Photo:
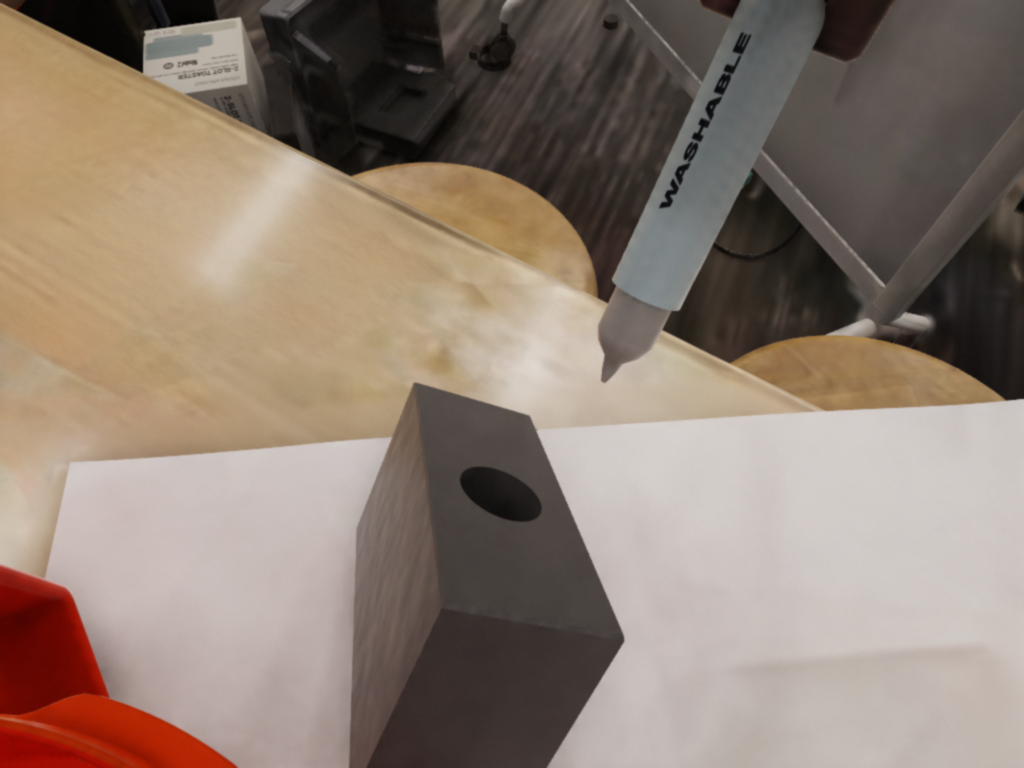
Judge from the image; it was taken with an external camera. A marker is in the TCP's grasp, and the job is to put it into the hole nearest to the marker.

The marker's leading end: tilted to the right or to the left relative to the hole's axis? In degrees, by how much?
right, 1 deg

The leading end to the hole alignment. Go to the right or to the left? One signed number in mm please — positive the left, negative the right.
6.9

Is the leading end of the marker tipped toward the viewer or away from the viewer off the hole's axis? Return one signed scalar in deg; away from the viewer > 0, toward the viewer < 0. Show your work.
If it were straight, the marker would be seen about 73° from end-on
It's seen about 70° from end-on
Its tail end leans 73 - 70 = 3° toward the viewer, so its leading end points away from the viewer
So: 3

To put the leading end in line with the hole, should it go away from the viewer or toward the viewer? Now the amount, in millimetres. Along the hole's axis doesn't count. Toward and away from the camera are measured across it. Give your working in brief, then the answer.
Leading end at x=603, y=381, hole at x=501, y=492
Gap along the axis ≈ 28.8 mm
Pushed straight in, it lands at x=528, y=529
Its miss has a component of 20.5 px toward the viewer
Scale that way ≈ 2.94 px/mm
Offset = 20.5 / 2.94 = 7.0 mm
So: away, 7.0 mm

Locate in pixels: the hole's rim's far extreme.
x=511, y=475

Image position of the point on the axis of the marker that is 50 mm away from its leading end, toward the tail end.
x=771, y=35

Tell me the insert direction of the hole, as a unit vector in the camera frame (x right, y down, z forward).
[-0.39, 0.85, 0.35]

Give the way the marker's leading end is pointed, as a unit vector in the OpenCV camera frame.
[-0.36, 0.85, 0.40]

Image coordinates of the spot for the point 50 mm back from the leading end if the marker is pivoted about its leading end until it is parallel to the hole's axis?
x=775, y=41
